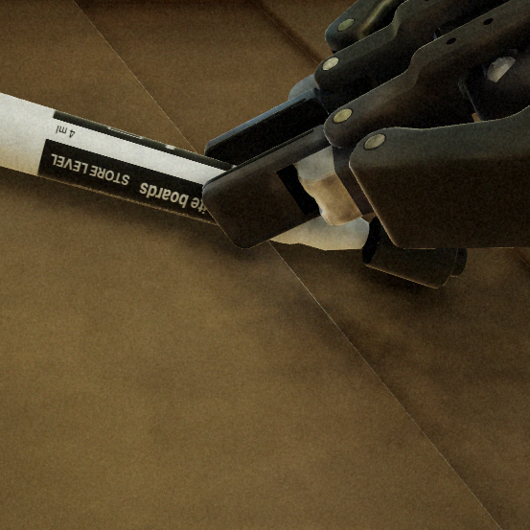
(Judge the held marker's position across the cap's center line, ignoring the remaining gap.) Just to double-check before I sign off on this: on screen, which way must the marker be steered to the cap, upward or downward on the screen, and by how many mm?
Downward, 0.8 mm
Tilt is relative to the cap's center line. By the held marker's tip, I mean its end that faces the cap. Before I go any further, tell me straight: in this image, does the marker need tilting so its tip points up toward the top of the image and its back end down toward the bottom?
Yes
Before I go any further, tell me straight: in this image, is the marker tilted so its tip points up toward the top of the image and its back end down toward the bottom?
No
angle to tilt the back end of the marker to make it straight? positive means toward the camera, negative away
-4°
